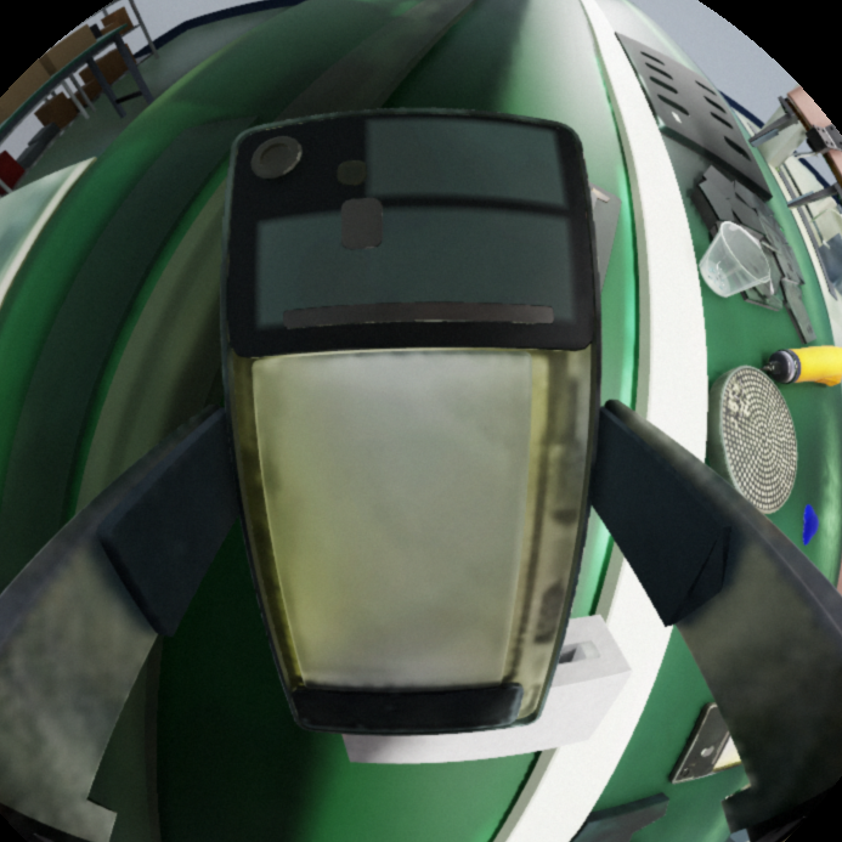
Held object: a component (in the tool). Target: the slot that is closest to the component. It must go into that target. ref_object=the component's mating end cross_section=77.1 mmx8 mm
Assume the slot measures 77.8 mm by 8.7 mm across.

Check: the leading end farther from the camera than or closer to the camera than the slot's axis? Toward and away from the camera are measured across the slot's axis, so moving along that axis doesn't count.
Closer
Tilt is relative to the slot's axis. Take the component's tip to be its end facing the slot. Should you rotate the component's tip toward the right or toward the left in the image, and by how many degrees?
Toward the left, 3°
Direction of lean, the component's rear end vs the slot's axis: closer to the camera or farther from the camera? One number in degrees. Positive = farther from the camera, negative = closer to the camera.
5
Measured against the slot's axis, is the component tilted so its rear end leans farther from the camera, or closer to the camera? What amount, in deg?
Farther, 5°
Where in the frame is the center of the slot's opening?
(492, 663)
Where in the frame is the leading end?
(418, 727)
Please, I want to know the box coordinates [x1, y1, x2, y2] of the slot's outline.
[389, 643, 587, 676]
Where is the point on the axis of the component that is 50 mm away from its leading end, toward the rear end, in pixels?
(417, 610)
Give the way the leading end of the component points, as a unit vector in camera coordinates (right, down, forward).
[0.02, 0.97, 0.24]
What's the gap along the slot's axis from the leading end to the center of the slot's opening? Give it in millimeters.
3.6 mm
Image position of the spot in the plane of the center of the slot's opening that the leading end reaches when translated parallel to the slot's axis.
(418, 731)
